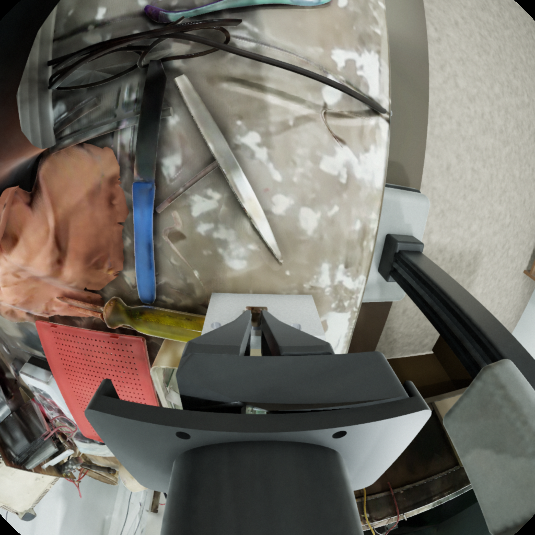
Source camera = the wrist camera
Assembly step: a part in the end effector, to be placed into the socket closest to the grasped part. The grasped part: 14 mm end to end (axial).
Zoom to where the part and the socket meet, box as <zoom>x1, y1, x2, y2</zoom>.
<zoom>200, 280, 300, 380</zoom>
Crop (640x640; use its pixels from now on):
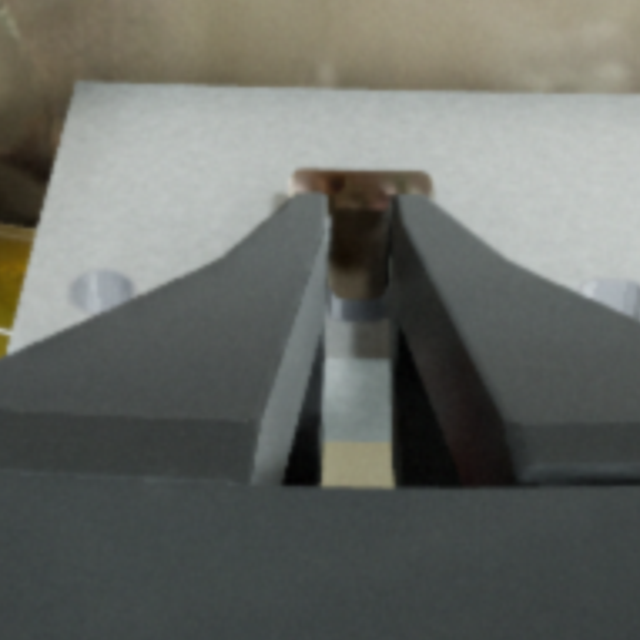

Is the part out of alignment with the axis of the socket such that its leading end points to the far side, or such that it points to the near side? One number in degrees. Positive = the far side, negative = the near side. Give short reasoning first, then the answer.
If it were straight, the part would be seen about 50° from end-on
It's seen about 42° from end-on
Its back end leans 50 - 42 = 8° to the near side, so its leading end points to the far side
Answer: 8

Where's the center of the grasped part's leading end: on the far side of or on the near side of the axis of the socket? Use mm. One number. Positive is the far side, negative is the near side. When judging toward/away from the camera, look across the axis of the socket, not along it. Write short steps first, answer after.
Leading end at x=358, y=283, socket at x=359, y=299
Gap along the axis ≈ 6.4 mm
Pushed straight in, it lands at x=356, y=330
Its miss has a component of 30.9 px to the near side
Scale that way ≈ 6.25 px/mm
Offset = 30.9 / 6.25 = 4.9 mm
Answer: -4.9

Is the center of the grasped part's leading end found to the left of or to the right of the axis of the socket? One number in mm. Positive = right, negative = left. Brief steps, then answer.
Leading end at x=358, y=283, socket at x=359, y=299
Gap along the axis ≈ 6.4 mm
Pushed straight in, it lands at x=356, y=330
Its miss has a component of 1.5 px left
Scale that way ≈ 9.56 px/mm
Offset = 1.5 / 9.56 = 0.2 mm
Answer: -0.2

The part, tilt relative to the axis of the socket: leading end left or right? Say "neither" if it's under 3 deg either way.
neither
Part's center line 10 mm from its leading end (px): x=360, y=215
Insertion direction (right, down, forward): [-0.05, 0.89, 0.46]
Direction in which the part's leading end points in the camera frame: [-0.06, 0.81, 0.58]
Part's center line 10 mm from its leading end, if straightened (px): x=360, y=205
